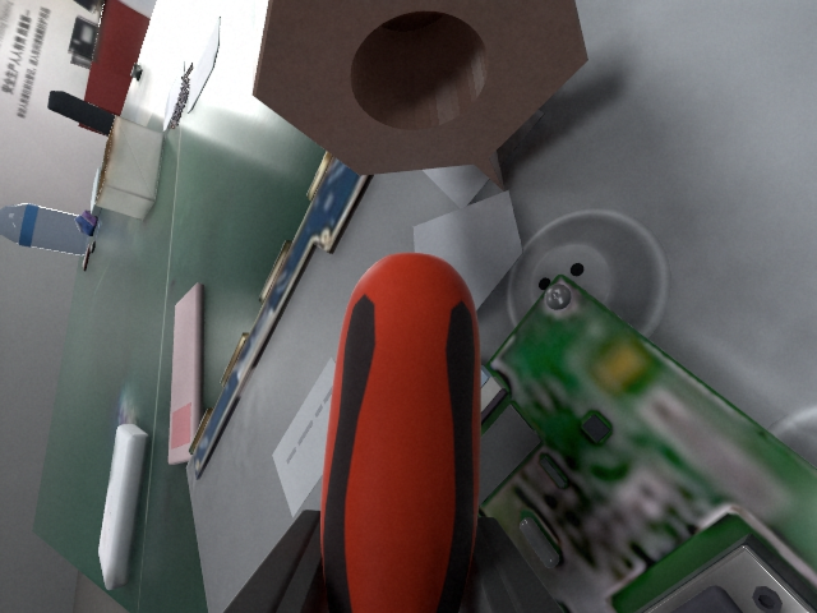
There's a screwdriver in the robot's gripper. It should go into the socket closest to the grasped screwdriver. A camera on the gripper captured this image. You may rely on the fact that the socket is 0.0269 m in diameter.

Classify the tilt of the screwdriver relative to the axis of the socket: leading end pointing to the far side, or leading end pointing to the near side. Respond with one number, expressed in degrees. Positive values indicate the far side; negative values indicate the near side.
-5
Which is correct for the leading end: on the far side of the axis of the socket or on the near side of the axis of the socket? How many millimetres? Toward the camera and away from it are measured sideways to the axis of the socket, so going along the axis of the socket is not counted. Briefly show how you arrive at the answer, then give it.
Leading end at (415, 259), socket at (419, 80)
Gap along the axis ≈ 34.5 mm
Pushed straight in, it lands at (400, 113)
Its miss has a component of 30.2 px to the far side
Scale that way ≈ 3.86 px/mm
Offset = 30.2 / 3.86 = 7.8 mm
Answer: 7.8 mm to the far side
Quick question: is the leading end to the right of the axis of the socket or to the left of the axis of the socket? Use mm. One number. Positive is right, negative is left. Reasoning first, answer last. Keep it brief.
Leading end at (415, 259), socket at (419, 80)
Gap along the axis ≈ 34.5 mm
Pushed straight in, it lands at (400, 113)
Its miss has a component of 22.2 px left
Scale that way ≈ 4.85 px/mm
Offset = 22.2 / 4.85 = 4.6 mm
Answer: -4.6
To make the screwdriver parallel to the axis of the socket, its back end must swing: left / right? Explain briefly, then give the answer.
Leading end at (415, 259)
50 mm back along its center line: (397, 548)
If it were straight, that would be at (444, 558)
The difference has a component of 48.0 px left
At about 6.27 px/mm, that's 48.0 / 6.27 = 7.7 mm
Its back end leans asin(7.7 / 50) = 9° that way, so its leading end points right
Answer: right
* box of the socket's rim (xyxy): [350, 10, 488, 129]
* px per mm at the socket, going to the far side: 4.3
